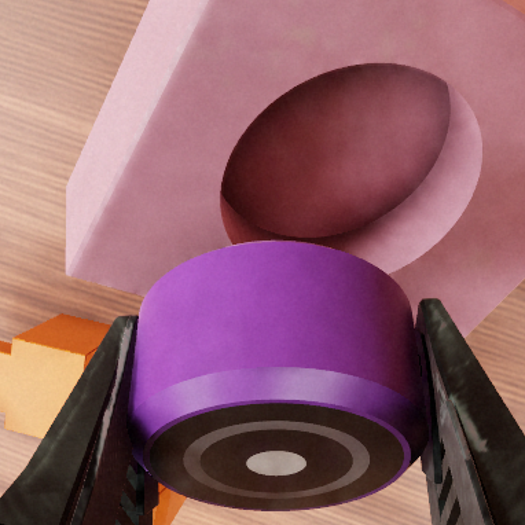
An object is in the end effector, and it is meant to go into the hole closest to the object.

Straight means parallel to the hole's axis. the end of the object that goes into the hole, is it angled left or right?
right

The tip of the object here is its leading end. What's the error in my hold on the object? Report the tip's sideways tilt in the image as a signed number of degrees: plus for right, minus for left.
12°

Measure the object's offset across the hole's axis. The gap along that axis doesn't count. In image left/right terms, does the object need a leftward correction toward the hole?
No

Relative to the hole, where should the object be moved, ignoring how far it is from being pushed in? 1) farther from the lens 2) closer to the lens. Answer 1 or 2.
2

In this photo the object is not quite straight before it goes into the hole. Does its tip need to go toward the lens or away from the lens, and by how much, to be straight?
Away from the lens, 5°

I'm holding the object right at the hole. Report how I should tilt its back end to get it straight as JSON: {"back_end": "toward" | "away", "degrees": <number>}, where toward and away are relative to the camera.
{"back_end": "toward", "degrees": 5}
